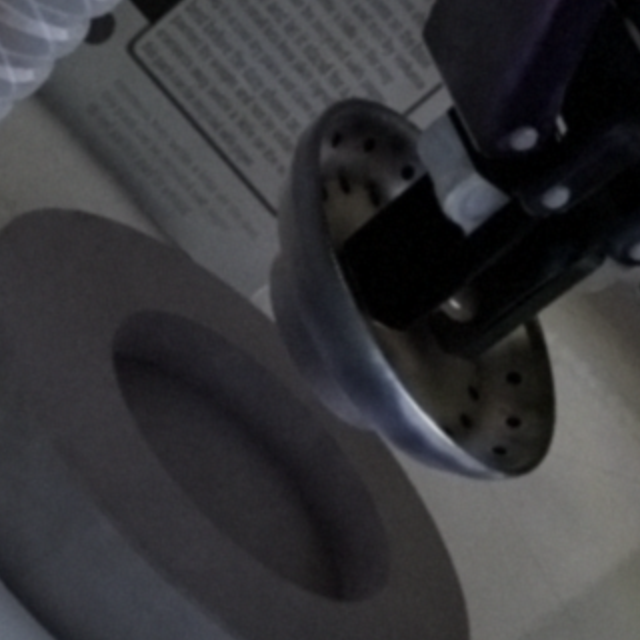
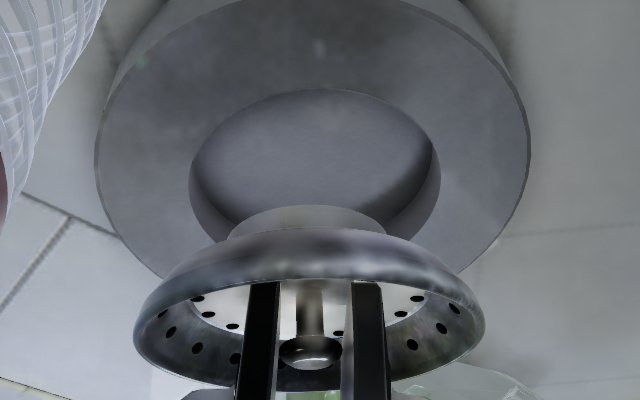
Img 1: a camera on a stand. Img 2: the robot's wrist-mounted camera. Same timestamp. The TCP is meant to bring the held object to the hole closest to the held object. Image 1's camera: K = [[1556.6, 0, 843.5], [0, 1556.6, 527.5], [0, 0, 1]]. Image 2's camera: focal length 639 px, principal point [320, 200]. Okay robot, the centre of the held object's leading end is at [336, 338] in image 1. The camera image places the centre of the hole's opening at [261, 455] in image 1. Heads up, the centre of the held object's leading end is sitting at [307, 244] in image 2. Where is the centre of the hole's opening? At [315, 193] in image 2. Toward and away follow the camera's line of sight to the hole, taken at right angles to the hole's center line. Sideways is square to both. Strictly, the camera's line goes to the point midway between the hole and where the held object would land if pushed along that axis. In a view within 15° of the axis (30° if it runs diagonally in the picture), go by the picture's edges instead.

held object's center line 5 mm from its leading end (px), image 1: [356, 329]
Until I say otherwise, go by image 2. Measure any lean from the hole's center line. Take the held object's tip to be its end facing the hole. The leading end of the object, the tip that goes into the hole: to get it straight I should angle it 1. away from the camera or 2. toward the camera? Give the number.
1
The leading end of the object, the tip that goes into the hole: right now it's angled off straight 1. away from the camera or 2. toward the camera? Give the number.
2
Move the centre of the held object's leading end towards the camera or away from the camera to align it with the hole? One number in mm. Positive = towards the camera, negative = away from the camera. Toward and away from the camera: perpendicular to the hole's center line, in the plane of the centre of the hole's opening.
-8
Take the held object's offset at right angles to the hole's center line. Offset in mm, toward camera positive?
8 mm
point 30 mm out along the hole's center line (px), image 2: [320, 273]
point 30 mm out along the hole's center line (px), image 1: [372, 367]
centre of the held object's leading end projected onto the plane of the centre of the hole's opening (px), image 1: [234, 420]
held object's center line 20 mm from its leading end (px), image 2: [309, 320]
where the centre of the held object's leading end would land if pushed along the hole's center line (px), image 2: [303, 172]
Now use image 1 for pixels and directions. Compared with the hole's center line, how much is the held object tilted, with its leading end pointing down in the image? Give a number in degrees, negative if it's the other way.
-12
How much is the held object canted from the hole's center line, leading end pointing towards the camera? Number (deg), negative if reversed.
-9
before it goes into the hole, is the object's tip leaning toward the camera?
no
